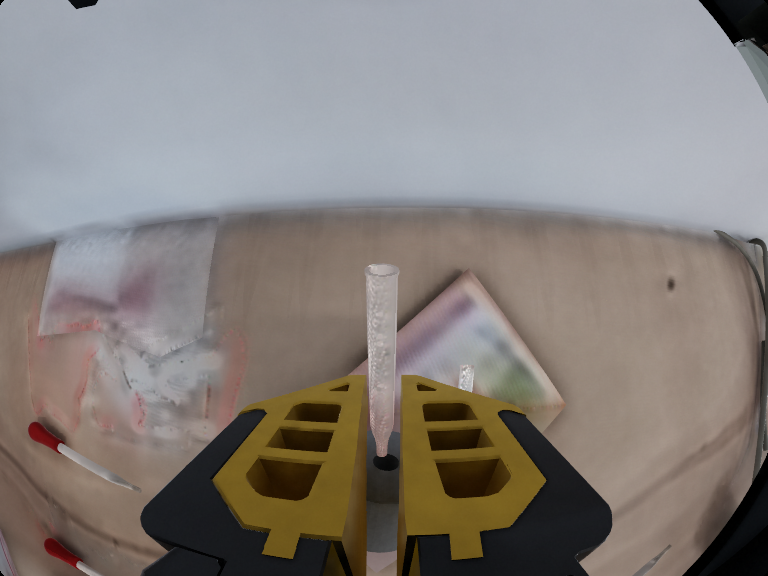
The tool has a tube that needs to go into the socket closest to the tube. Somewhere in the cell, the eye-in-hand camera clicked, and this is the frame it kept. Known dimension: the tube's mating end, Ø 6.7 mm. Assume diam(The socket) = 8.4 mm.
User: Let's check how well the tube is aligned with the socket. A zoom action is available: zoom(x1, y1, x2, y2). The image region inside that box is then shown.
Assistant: zoom(310, 360, 460, 510)
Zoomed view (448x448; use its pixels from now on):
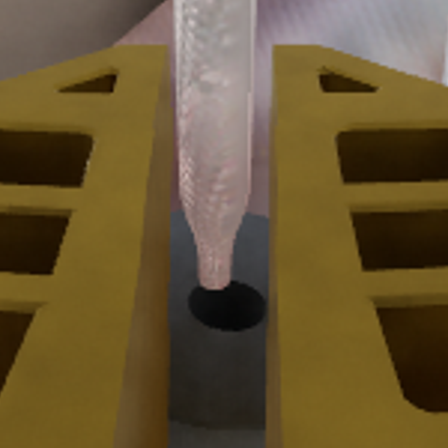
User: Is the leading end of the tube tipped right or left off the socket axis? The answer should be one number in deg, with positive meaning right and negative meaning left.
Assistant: 5
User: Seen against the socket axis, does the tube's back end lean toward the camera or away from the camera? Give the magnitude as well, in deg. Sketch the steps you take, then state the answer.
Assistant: If it were straight, the tube would be seen about 49° from end-on
It's seen about 36° from end-on
Its back end leans 49 - 36 = 13° toward the camera, so its leading end points away from the camera
Answer: 13° toward
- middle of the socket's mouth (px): (227, 304)
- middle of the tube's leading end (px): (214, 277)
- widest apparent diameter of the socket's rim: 81 px
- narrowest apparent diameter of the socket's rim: 51 px
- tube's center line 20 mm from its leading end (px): (215, 153)
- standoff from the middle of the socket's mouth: 2.4 mm
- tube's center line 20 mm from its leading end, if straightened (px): (238, 124)
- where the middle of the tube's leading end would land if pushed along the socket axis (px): (212, 293)
